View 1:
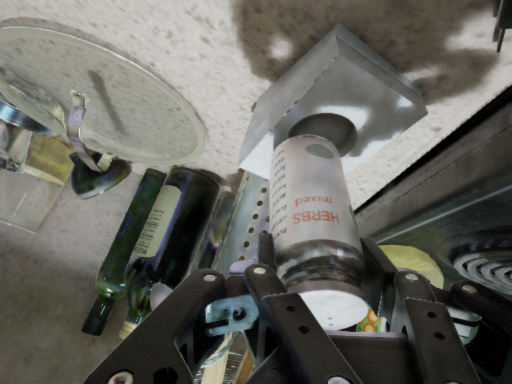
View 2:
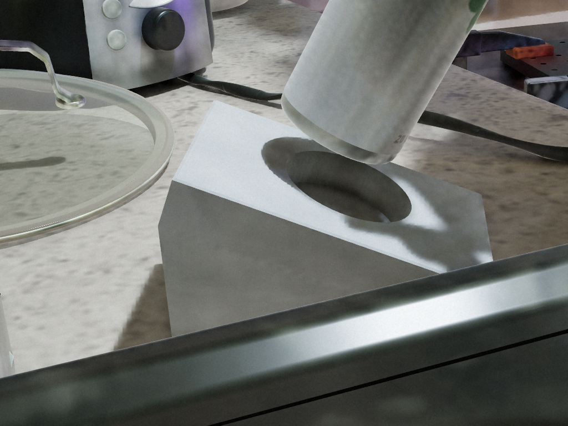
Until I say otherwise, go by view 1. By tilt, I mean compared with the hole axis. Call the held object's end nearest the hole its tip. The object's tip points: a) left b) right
a
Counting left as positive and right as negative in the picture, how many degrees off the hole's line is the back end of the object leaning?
-2°
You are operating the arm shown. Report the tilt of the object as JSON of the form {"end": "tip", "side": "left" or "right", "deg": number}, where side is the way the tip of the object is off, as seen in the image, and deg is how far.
{"end": "tip", "side": "left", "deg": 2}
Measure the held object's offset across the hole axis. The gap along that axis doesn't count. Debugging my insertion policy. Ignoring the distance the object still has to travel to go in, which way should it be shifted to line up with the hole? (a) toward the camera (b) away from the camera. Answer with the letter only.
a
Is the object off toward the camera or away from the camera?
away from the camera
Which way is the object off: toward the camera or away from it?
Away from the camera, 3 mm.
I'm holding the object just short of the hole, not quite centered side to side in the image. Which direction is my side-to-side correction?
Rightward.
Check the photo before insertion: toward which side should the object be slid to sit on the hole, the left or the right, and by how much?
The right, 13 mm
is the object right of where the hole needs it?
no
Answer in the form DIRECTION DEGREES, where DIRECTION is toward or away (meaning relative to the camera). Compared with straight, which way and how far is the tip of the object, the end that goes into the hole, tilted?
away 8
